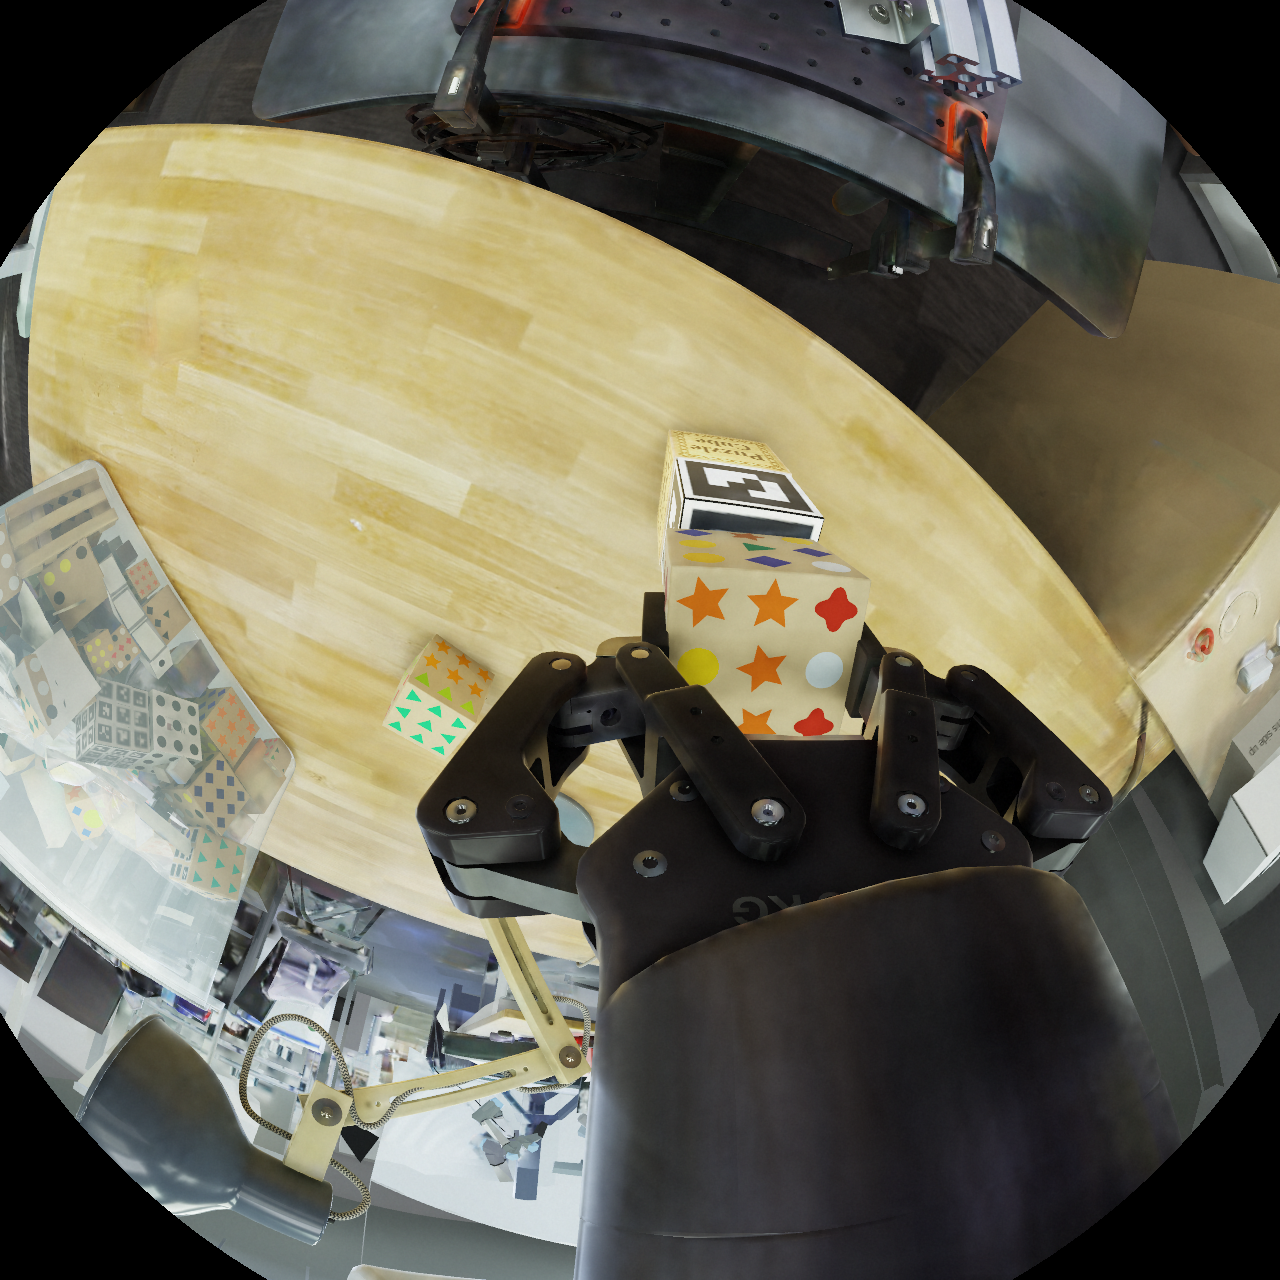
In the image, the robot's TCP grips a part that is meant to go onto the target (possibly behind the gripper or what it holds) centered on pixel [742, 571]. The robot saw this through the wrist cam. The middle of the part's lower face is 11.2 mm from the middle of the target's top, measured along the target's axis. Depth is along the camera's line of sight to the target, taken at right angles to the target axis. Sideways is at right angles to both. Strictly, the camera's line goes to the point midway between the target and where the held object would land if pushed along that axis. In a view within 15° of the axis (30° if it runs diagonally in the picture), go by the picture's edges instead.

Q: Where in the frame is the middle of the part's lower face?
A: [735, 605]
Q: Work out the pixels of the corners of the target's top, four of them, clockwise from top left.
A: [683, 497], [825, 517], [790, 635], [664, 623]
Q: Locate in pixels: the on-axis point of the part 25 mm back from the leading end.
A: [745, 628]
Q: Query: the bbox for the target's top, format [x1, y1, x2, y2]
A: [664, 497, 825, 635]
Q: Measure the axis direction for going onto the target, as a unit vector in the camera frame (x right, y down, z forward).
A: [0.01, -0.59, 0.81]
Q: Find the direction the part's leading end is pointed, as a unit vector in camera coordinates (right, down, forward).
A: [0.03, -0.38, 0.93]
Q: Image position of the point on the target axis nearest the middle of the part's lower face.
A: [747, 586]
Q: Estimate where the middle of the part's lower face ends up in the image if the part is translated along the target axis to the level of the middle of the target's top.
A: [731, 590]
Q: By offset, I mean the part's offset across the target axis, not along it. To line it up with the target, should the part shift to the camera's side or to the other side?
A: the camera's side
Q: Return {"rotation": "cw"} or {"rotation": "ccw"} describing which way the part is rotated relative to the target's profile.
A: {"rotation": "ccw"}
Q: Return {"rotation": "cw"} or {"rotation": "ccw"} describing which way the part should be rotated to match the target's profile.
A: {"rotation": "cw"}
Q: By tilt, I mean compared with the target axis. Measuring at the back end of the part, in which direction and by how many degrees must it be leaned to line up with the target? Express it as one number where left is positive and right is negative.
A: +4°
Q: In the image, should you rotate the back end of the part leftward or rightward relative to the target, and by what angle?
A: Leftward, 4°
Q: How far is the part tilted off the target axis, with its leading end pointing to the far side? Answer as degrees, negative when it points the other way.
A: 14
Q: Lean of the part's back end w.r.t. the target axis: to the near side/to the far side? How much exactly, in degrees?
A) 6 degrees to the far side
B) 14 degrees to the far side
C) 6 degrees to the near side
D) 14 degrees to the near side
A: D
